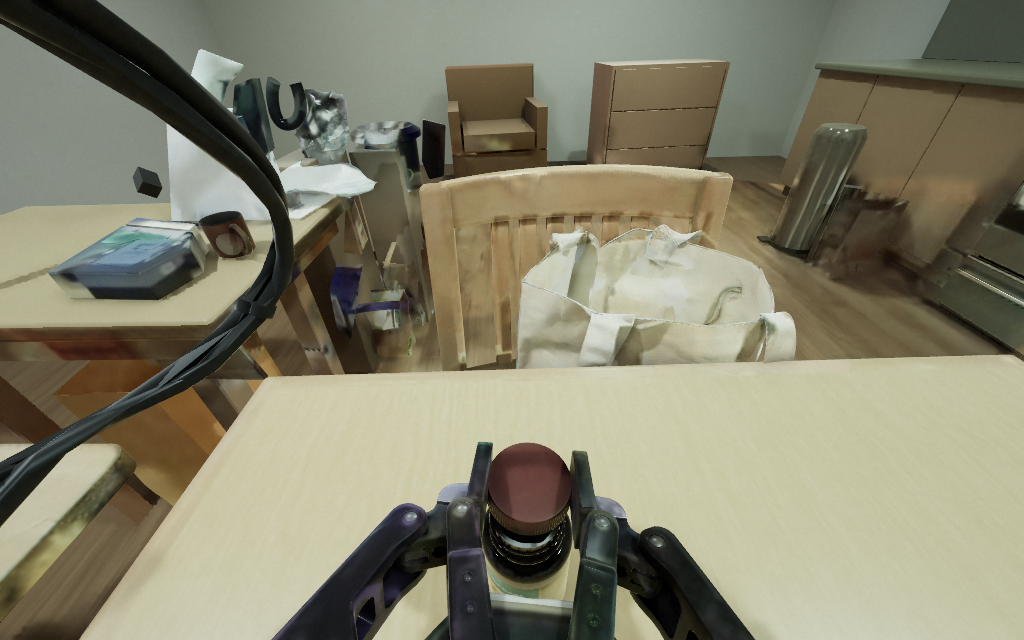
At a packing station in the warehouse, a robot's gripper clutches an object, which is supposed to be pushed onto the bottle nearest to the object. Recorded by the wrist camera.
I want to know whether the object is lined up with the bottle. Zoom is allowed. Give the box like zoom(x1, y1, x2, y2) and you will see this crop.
zoom(460, 400, 620, 560)
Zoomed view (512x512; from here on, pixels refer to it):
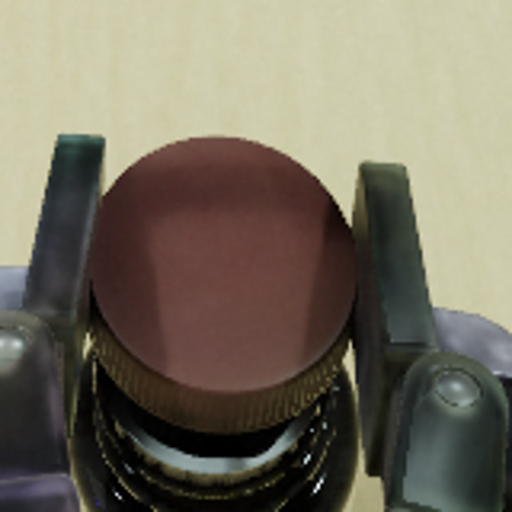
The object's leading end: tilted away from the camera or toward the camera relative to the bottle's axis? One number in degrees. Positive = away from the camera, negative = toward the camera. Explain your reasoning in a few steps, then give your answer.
Leading end at (218, 289)
10 mm back along its center line: (222, 254)
If it were straight, that would be at (217, 253)
The difference has a component of 1.3 px toward the camera
At about 6.33 px/mm, that's 1.3 / 6.33 = 0.2 mm
Its tail end leans asin(0.2 / 10) = 1° that way, so its leading end points away from the camera
So: 1
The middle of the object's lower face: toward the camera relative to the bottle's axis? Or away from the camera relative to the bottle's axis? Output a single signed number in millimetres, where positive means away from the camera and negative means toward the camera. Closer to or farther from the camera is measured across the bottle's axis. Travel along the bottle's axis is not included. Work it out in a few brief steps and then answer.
Leading end at (218, 289), bottle at (212, 346)
Gap along the axis ≈ 3.3 mm
Pushed straight on, it lands at (218, 301)
Its miss has a component of 45.8 px away from the camera
Scale that way ≈ 6.45 px/mm
Offset = 45.8 / 6.45 = 7.1 mm
So: 7.1
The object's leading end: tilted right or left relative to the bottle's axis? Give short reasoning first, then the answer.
Leading end at (218, 289)
10 mm back along its center line: (222, 254)
If it were straight, that would be at (217, 253)
The difference has a component of 4.7 px right
At about 6.78 px/mm, that's 4.7 / 6.78 = 0.7 mm
Its tail end leans asin(0.7 / 10) = 4° that way, so its leading end points left
So: left
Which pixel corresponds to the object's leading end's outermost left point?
(81, 283)
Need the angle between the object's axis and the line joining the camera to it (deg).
28
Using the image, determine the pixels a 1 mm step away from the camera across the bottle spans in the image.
6.7
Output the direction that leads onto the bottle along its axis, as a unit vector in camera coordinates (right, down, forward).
[0.03, 0.80, 0.60]
